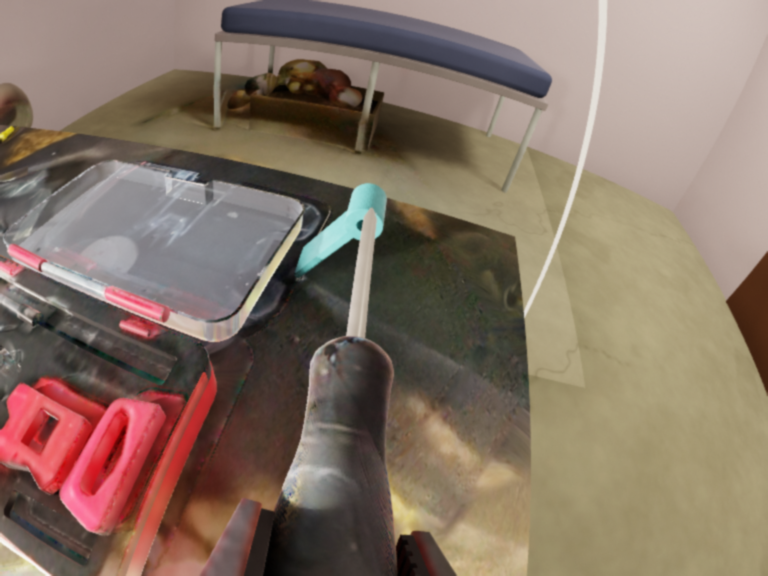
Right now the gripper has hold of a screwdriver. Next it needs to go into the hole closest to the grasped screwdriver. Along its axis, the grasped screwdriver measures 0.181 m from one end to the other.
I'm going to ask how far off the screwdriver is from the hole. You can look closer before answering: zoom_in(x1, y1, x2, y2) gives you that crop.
zoom_in(320, 170, 420, 270)
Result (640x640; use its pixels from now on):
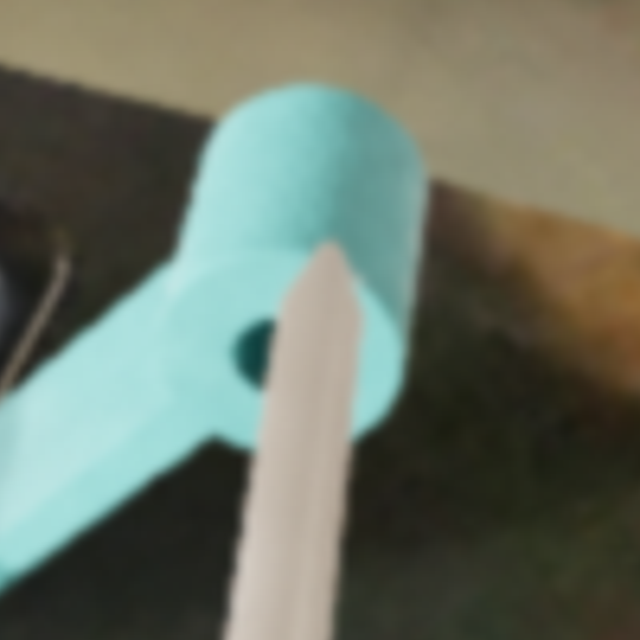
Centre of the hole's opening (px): (279, 357)
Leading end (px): (330, 250)
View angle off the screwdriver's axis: 32°
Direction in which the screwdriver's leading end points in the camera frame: [0.06, -0.69, 0.73]
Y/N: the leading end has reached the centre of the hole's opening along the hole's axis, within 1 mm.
Yes
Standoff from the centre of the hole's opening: 0.7 mm
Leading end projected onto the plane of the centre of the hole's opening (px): (331, 245)
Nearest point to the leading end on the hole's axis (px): (278, 363)
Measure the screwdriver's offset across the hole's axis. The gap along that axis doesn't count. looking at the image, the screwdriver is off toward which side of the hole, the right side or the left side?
the right side
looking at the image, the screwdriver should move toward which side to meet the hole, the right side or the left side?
the left side
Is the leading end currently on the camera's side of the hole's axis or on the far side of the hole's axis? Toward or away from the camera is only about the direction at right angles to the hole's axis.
Camera's side
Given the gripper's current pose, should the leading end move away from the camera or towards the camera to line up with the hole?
Away
